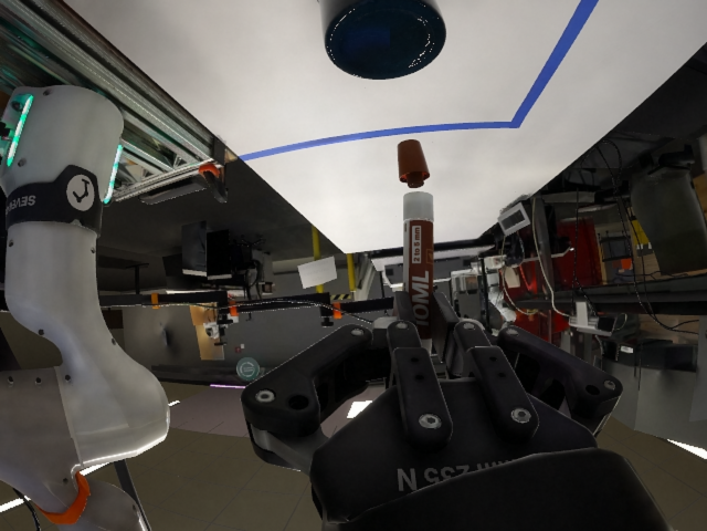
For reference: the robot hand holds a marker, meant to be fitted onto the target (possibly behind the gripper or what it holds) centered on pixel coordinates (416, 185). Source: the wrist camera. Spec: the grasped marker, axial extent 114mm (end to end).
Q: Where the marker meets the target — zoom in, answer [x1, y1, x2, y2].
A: [370, 160, 490, 280]
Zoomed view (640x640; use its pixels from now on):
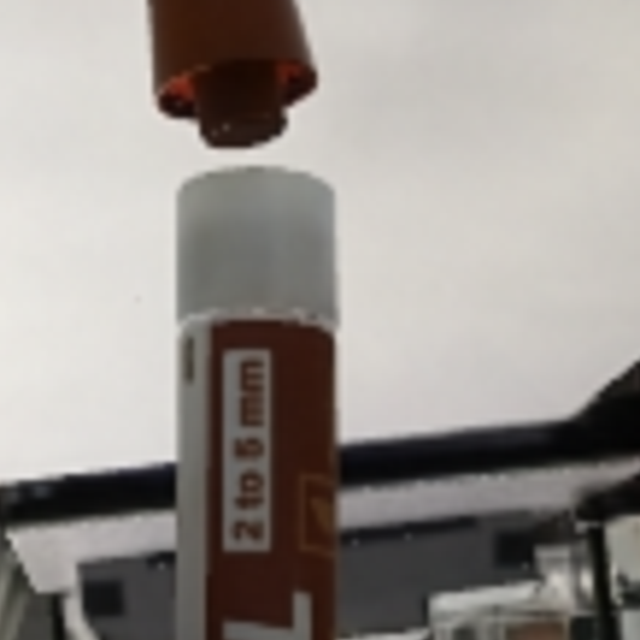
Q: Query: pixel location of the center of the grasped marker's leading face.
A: (255, 194)
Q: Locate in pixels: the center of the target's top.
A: (244, 136)
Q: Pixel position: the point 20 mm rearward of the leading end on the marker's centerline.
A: (257, 369)
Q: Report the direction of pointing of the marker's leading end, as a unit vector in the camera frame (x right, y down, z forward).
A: [0.04, -0.99, 0.13]
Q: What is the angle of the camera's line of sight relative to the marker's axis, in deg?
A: 70 degrees
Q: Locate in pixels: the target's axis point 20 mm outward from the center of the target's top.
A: (271, 308)
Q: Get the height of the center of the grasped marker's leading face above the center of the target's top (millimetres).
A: 7 mm
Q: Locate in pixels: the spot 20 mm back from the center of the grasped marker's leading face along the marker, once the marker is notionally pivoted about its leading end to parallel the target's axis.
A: (282, 369)
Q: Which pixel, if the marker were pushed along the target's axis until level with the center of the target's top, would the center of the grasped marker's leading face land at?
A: (246, 135)
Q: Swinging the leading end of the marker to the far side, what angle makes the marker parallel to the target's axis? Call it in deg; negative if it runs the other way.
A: -3
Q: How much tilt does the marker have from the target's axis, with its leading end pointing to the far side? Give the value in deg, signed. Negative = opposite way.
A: 3
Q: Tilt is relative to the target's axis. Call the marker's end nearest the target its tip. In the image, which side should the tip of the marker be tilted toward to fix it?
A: Left
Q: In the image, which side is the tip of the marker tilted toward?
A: Right
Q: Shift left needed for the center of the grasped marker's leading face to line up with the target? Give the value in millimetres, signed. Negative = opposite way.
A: 0
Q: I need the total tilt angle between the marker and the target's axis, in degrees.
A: 8 degrees
